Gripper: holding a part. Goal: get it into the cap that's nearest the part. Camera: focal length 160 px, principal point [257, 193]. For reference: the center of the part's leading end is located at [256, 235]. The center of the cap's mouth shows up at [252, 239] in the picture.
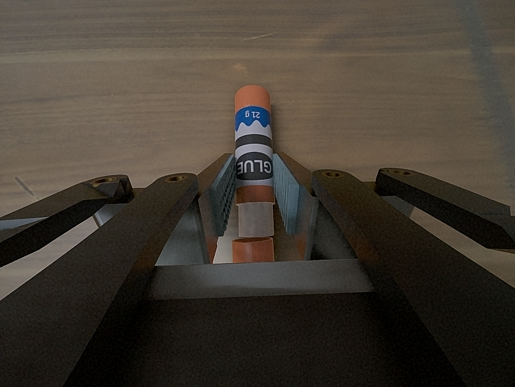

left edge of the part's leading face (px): [238, 235]
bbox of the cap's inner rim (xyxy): [234, 237, 270, 242]
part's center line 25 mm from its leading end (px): [255, 197]
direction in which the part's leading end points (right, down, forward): [0.03, 0.99, -0.15]
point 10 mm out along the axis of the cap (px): [251, 223]
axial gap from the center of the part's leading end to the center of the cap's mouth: 2.3 mm
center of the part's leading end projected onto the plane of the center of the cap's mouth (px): [256, 238]

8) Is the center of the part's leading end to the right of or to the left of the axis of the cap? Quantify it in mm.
2.7 mm right

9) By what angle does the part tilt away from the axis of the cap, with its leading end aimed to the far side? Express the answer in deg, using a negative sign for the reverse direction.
1

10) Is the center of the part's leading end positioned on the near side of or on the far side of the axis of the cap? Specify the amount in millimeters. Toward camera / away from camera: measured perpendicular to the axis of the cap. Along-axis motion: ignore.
Hard to tell from this view: probably between 10.0 mm to the near side and 13.0 mm to the far side. A closer look or another angle would help.
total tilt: 2°
